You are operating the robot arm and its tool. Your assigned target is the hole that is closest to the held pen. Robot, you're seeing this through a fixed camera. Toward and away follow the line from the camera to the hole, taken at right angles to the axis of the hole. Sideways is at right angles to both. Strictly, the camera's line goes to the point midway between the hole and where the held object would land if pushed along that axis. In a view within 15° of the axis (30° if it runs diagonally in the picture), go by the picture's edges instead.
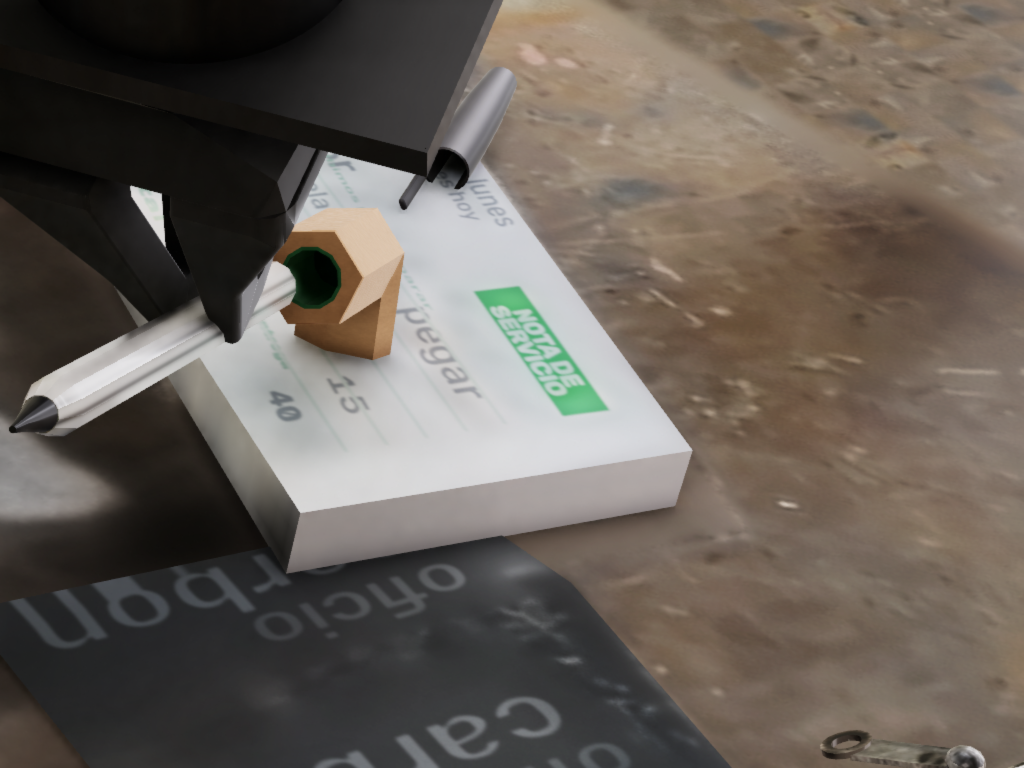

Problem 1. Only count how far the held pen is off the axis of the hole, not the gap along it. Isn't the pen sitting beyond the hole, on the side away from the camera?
Yes
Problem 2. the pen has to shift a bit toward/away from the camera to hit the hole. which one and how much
toward, 6 mm
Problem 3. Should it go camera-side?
Yes.
